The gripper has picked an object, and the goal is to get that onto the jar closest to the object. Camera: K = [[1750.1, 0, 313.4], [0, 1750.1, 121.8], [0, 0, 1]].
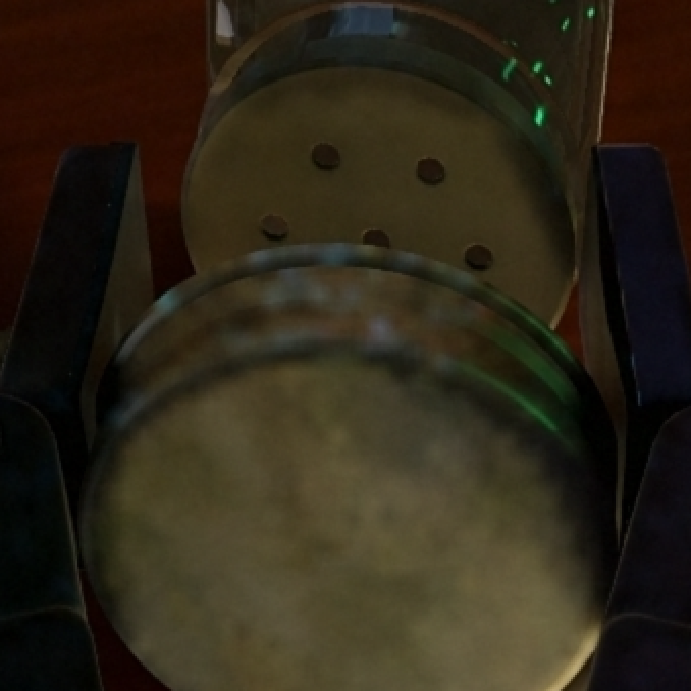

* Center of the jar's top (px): [373, 244]
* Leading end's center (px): [356, 467]
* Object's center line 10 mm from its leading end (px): [354, 547]
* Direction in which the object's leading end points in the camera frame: [0.04, -0.49, 0.87]
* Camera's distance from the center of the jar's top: 18.2 cm
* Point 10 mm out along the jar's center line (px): [363, 301]
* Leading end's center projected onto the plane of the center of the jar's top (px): [393, 249]
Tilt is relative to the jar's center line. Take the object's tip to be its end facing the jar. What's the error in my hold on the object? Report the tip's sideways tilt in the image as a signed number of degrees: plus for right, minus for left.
-5.2°
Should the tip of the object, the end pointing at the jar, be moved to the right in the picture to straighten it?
Yes
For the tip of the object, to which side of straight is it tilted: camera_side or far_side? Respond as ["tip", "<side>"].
["tip", "far_side"]
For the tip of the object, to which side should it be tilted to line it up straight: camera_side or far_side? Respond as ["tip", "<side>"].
["tip", "camera_side"]
